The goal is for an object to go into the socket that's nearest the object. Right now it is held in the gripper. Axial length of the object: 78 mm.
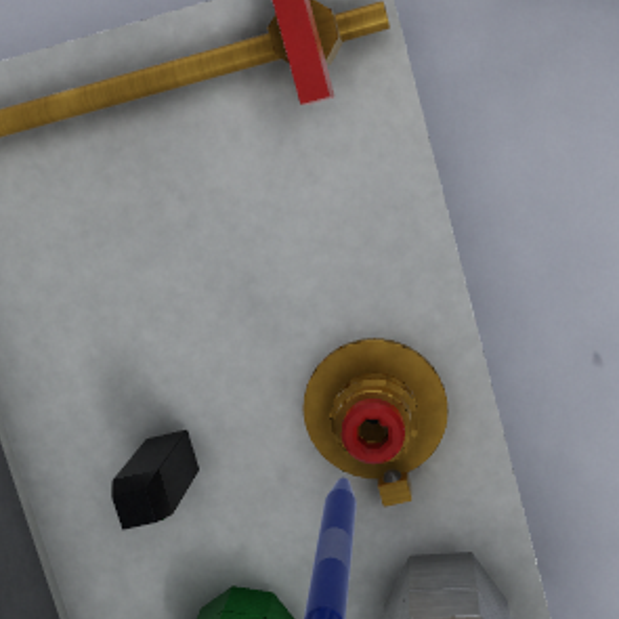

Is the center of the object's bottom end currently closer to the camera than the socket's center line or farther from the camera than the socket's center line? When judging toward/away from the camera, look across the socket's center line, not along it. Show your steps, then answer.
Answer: Leading end at (343, 483), socket at (372, 435)
Gap along the axis ≈ 22.8 mm
Pushed straight in, it lands at (350, 446)
Its miss has a component of 15.0 px farther from the camera
Scale that way ≈ 3.39 px/mm
Offset = 15.0 / 3.39 = 4.4 mm
=> Farther
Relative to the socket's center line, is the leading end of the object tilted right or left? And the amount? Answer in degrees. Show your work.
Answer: Leading end at (343, 483)
50 mm back along its center line: (327, 601)
If it were straight, that would be at (321, 601)
The difference has a component of 5.9 px right
At about 5.22 px/mm, that's 5.9 / 5.22 = 1.1 mm
Its tail end leans asin(1.1 / 50) = 1° that way, so its leading end points left
=> Left, 1°
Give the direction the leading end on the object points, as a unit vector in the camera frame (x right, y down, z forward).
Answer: [0.04, -0.14, 0.99]
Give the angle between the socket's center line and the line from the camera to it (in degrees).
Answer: 23°
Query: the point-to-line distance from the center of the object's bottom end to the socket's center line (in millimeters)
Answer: 7.3 mm
